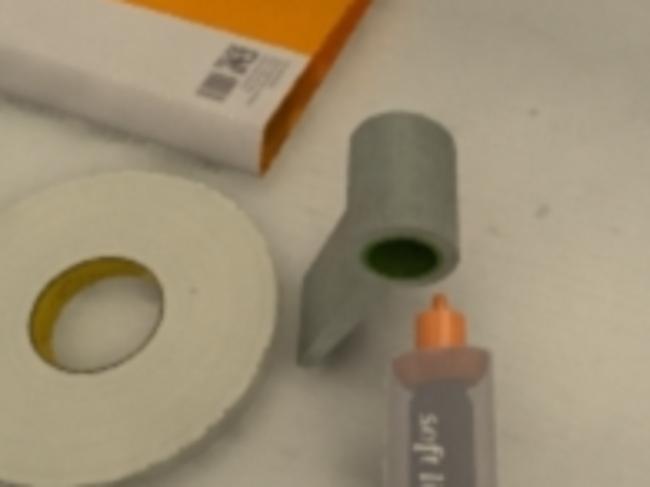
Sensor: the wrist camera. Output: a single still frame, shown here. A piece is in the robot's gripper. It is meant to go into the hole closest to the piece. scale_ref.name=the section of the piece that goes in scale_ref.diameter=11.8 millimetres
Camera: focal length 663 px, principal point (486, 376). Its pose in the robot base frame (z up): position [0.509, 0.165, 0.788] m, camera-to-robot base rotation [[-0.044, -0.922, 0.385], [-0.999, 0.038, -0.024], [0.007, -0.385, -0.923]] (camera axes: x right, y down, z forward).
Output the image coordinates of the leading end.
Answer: (440, 294)
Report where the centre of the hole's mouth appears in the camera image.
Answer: (402, 259)
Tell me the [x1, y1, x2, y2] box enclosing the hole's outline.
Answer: [367, 239, 437, 277]
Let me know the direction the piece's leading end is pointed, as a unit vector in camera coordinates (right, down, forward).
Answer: [-0.04, -0.94, 0.35]
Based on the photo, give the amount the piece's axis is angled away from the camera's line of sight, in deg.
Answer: 62 degrees
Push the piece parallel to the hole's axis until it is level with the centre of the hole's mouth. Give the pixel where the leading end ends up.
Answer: (439, 277)
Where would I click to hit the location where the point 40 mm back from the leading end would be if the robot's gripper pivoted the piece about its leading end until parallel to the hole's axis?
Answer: (443, 455)
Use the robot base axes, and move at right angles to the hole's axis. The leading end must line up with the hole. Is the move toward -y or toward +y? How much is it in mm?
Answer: +y, 8.1 mm
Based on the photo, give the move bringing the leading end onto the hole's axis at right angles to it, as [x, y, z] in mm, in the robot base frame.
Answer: [0.0, 8.1, 8.5]
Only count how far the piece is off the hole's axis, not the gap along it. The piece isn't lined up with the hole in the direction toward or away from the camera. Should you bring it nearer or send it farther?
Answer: Nearer
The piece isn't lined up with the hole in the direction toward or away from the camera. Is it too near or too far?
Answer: Too far
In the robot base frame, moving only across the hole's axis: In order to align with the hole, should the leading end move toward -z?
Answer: No
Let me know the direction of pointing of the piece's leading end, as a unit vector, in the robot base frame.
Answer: [1.00, -0.01, 0.04]
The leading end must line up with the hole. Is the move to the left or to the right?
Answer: Left
